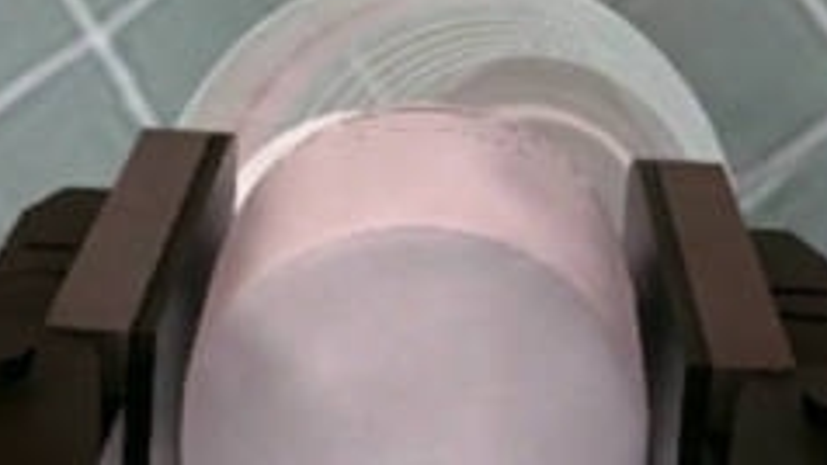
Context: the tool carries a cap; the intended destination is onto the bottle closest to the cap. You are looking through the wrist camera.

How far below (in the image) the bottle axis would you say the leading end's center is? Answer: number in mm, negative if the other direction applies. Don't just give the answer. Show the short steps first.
Leading end at [423, 295], bottle at [362, 278]
Gap along the axis ≈ 7.0 mm
Pushed straight on, it lands at [433, 291]
Its miss has a component of 12.9 px down in the image
Scale that way ≈ 13.21 px/mm
Offset = 12.9 / 13.21 = 1.0 mm
Answer: 1.0
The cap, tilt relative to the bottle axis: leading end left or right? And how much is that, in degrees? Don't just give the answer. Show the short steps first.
Leading end at [423, 295]
20 mm back along its center line: [414, 436]
If it were straight, that would be at [389, 308]
The difference has a component of 23.1 px right
At about 15.21 px/mm, that's 23.1 / 15.21 = 1.5 mm
Its tail end leans asin(1.5 / 20) = 4° that way, so its leading end points left
Answer: 4° left
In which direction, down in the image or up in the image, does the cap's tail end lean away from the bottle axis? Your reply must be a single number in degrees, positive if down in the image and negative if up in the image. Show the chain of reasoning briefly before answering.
Leading end at [423, 295]
20 mm back along its center line: [414, 436]
If it were straight, that would be at [389, 308]
The difference has a component of 129.9 px down in the image
At about 16.01 px/mm, that's 129.9 / 16.01 = 8.1 mm
Its tail end leans asin(8.1 / 20) = 24° that way, so its leading end points up in the image
Answer: 24
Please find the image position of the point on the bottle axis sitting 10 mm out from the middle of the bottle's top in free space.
[343, 283]
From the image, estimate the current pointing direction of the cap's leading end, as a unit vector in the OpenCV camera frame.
[-0.02, -0.18, 0.98]
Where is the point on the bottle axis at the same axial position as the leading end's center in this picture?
[349, 281]
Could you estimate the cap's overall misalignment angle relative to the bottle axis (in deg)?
24
